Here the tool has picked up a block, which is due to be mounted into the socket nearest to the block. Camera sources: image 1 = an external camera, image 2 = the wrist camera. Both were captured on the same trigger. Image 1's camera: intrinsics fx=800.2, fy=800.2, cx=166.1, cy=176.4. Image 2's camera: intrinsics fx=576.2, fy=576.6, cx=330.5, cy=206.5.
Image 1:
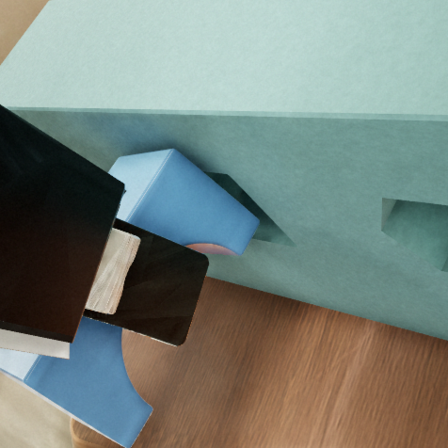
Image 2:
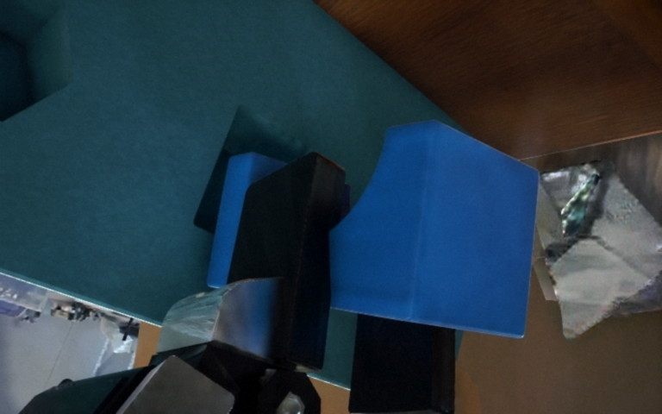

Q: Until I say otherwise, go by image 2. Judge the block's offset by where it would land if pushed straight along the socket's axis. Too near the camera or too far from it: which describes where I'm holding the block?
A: Too near the camera.

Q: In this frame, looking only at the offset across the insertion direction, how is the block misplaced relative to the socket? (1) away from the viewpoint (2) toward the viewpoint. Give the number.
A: 2

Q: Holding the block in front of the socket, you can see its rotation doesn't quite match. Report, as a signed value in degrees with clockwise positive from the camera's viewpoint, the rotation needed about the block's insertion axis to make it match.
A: +11 degrees

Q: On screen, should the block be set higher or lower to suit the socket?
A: higher

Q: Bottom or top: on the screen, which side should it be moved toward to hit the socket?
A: top

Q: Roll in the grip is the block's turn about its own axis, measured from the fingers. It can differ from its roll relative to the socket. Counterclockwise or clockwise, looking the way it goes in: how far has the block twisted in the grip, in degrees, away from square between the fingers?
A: counterclockwise, 11 degrees
